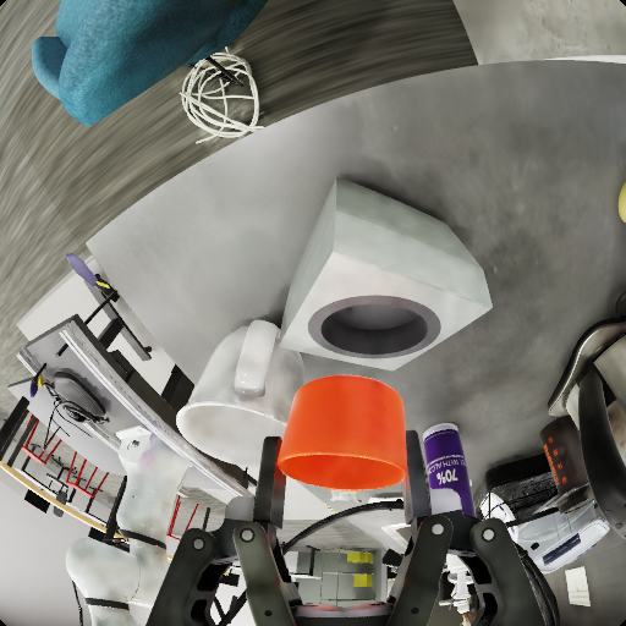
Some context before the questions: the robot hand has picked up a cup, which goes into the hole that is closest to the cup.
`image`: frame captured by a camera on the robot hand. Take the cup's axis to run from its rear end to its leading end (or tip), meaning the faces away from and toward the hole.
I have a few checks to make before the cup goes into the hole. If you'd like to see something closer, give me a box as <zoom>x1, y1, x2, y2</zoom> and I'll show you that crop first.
<zoom>180, 270, 480, 570</zoom>
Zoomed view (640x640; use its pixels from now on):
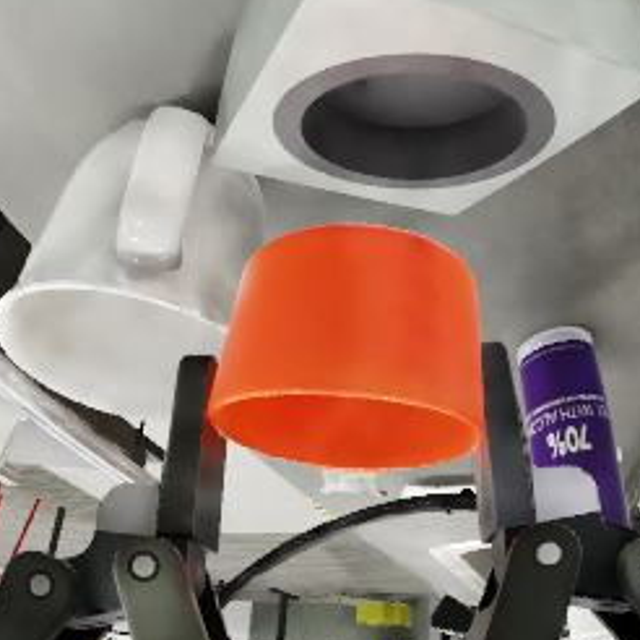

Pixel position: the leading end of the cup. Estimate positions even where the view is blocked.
[359, 283]

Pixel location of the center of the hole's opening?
[414, 134]

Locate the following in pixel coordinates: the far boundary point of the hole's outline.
[409, 180]

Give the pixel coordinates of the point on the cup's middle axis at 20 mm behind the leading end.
[351, 368]

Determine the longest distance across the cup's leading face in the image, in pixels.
226

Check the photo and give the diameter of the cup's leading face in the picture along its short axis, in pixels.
113

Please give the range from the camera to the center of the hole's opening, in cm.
15.9 cm

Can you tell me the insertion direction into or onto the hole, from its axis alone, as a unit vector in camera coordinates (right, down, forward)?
[0.10, -0.86, 0.51]

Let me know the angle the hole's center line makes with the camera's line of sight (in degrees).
63

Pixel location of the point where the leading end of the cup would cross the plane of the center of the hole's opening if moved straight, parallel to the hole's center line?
[367, 128]

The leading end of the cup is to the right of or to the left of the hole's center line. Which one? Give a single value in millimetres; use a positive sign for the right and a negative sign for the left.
-11.4

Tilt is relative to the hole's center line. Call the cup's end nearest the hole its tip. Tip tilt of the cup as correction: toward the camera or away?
As correction, the tip should be tilted 16° toward the camera.

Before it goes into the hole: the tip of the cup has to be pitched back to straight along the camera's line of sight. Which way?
Toward the lens

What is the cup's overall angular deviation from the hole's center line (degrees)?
16
